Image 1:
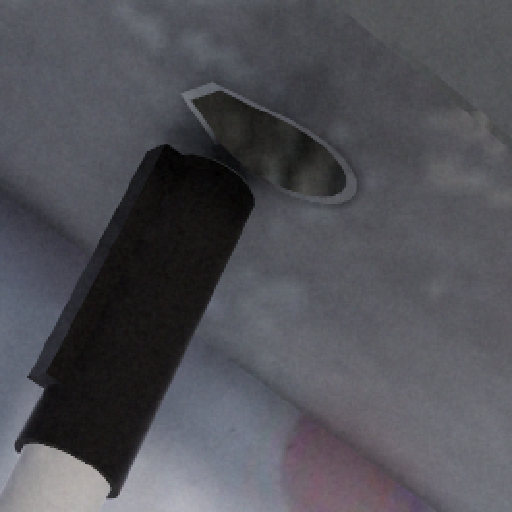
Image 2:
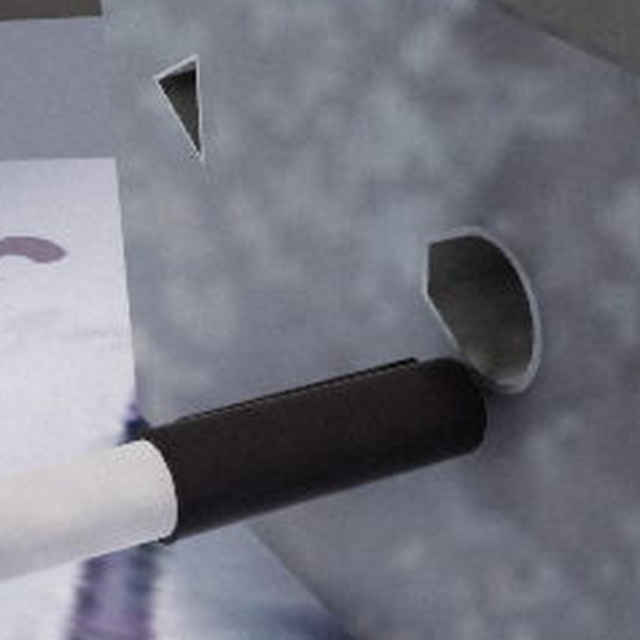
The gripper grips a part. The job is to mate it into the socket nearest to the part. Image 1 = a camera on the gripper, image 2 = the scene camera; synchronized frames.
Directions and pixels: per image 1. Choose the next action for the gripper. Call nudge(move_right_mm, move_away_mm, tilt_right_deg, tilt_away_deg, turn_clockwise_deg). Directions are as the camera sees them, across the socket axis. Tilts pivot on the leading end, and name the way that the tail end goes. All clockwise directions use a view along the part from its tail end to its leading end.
nudge(4.2, -9.5, -3, 5, 0)
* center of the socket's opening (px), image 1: (269, 146)
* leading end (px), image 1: (205, 173)
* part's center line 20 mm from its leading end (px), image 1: (121, 338)
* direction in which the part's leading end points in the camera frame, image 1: [0.41, -0.81, 0.43]
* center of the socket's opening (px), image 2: (478, 304)
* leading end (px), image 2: (454, 399)
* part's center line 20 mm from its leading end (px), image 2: (279, 447)
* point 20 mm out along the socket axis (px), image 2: (296, 367)
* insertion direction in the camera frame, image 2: [0.92, -0.31, 0.24]
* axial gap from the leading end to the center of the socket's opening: 2.0 mm
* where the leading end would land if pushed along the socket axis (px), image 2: (471, 393)
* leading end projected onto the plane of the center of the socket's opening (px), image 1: (214, 157)
